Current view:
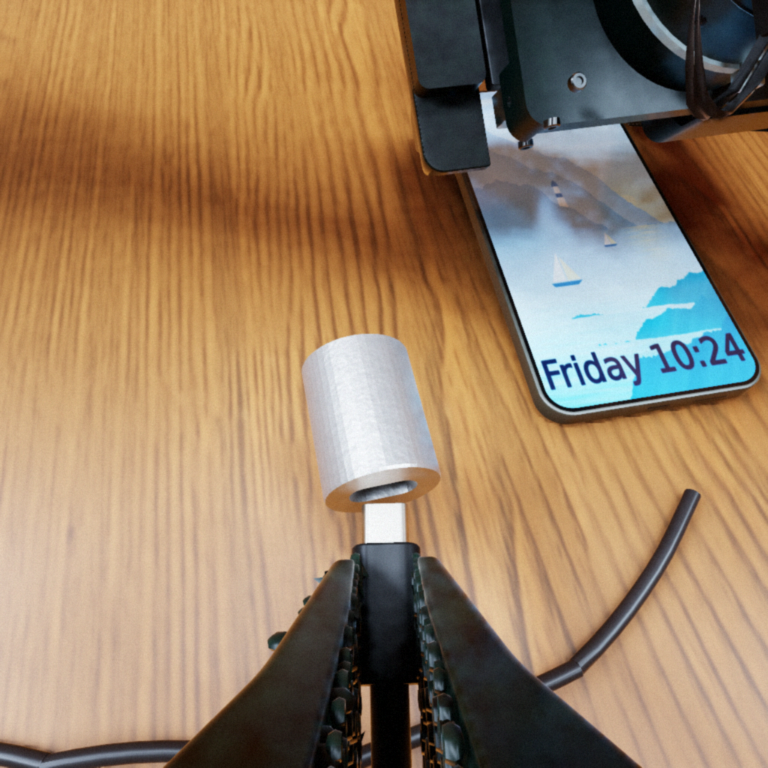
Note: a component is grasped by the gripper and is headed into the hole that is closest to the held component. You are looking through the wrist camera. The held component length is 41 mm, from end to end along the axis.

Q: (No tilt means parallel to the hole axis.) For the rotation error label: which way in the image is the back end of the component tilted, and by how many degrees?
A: Left, 11°
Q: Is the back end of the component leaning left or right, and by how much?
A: Left, 11°
